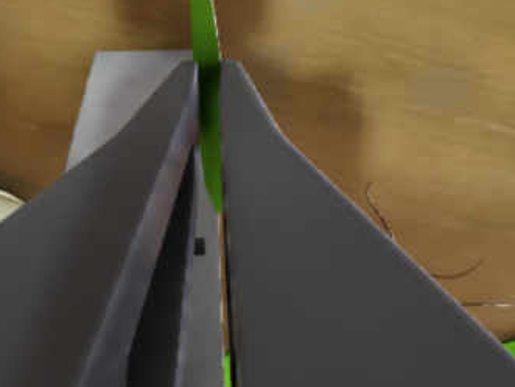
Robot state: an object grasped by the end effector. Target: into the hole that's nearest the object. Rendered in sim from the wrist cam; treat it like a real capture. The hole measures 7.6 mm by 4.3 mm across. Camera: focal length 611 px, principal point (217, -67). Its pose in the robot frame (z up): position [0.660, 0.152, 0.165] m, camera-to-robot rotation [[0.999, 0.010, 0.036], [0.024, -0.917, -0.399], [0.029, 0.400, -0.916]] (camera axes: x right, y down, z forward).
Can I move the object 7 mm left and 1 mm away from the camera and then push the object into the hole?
Not yet. Swing the object's rear end 5° right, pivoting on its leading end. Then make that move, and push it straight in.
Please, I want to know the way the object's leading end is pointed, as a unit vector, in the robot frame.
[0.11, -0.99, -0.01]
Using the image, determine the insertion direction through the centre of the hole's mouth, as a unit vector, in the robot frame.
[0.02, -1.00, 0.00]
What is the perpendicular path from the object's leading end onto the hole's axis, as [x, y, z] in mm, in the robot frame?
[-7.1, -0.2, -1.2]
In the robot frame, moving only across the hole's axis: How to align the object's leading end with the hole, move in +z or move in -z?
-z
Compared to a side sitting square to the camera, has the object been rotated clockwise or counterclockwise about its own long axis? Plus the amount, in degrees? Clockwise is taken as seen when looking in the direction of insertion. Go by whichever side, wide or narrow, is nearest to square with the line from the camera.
clockwise, 5°
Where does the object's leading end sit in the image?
(220, 207)
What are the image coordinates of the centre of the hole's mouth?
(186, 246)
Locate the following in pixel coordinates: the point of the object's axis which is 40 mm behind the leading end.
(201, 43)
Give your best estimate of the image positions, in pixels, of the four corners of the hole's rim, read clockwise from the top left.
(169, 238), (204, 237), (204, 255), (168, 256)
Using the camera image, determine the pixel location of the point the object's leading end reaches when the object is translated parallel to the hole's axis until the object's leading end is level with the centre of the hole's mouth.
(220, 251)
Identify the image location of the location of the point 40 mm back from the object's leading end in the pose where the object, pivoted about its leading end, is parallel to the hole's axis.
(221, 41)
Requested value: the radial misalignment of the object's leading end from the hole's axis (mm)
7 mm
